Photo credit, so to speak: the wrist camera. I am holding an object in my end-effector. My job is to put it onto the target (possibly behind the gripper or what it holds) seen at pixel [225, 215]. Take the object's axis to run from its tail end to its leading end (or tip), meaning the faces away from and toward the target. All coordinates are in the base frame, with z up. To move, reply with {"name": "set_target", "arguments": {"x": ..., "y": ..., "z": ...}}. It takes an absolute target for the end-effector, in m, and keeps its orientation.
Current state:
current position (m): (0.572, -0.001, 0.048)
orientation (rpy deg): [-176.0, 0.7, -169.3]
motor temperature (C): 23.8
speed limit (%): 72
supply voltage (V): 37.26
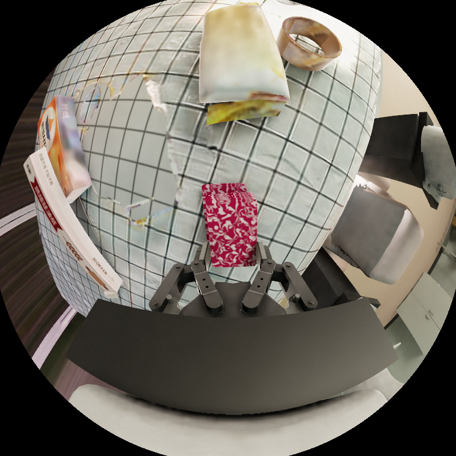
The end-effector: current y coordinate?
-0.001

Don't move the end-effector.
{"name": "set_target", "arguments": {"x": 0.572, "y": -0.001, "z": 0.048}}
